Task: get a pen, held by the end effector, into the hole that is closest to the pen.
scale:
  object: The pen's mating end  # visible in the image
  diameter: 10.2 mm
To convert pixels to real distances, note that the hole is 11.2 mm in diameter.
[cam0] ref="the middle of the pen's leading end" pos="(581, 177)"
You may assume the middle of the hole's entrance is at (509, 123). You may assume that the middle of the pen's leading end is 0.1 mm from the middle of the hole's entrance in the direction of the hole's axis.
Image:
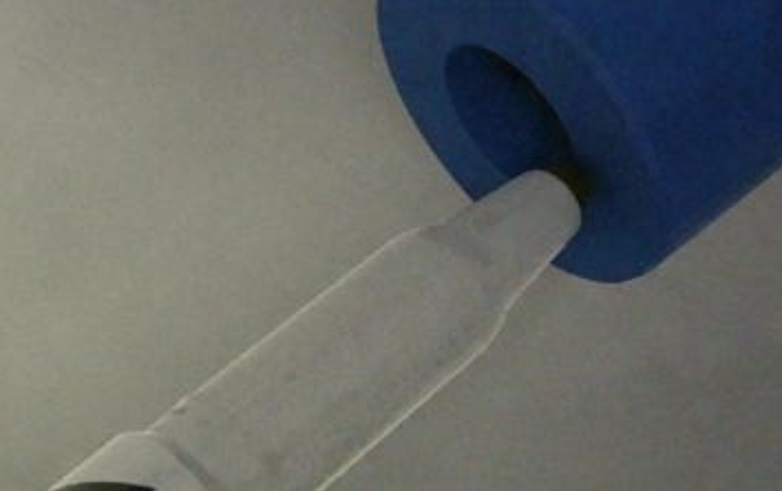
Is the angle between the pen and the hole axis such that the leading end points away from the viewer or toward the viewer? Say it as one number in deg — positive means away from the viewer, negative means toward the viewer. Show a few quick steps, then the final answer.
If it were straight, the pen would be seen about 65° from end-on
It's seen about 56° from end-on
Its rear end leans 65 - 56 = 9° toward the viewer, so its leading end points away from the viewer
Answer: 9

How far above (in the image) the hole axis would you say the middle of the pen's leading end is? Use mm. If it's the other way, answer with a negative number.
-5.1

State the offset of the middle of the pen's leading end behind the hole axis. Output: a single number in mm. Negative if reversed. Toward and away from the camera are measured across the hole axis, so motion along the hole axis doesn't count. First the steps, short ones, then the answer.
Leading end at (581, 177), hole at (509, 123)
Gap along the axis ≈ 0.1 mm
Pushed straight in, it lands at (582, 176)
Its miss has a component of 23.7 px toward the viewer
Scale that way ≈ 7.6 px/mm
Offset = 23.7 / 7.6 = 3.1 mm
Answer: -3.1

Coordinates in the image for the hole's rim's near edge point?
(542, 94)

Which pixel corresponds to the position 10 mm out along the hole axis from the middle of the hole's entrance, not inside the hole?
(381, 222)

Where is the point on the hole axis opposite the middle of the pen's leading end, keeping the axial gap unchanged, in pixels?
(508, 124)
